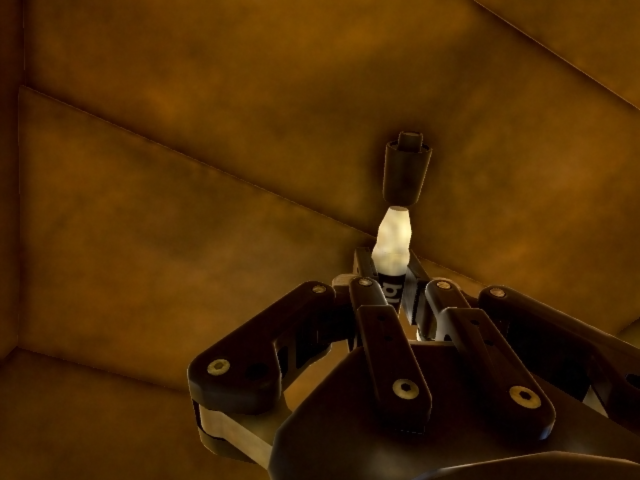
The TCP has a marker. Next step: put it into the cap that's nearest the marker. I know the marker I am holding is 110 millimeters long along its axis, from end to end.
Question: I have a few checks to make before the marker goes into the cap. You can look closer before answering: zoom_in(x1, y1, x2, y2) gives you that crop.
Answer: zoom_in(310, 180, 470, 340)
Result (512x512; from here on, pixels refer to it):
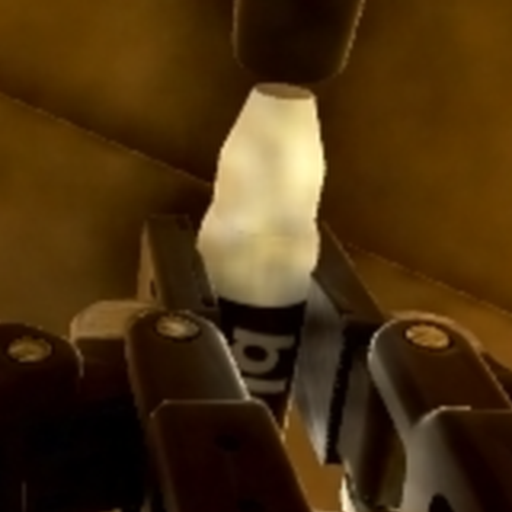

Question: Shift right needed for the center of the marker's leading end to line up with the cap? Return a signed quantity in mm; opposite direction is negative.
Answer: 0

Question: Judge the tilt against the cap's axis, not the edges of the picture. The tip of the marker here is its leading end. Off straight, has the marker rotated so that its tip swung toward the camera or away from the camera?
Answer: Away from the camera
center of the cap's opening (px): [288, 56]
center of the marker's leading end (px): [283, 91]
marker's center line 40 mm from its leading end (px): [240, 347]
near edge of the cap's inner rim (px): [283, 79]
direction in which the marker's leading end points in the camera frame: [0.08, -0.93, -0.37]
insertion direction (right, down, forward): [0.03, -0.84, -0.54]
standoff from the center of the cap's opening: 4 mm
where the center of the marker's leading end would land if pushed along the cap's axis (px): [288, 67]
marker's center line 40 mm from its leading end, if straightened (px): [242, 319]
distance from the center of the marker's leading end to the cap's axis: 3 mm
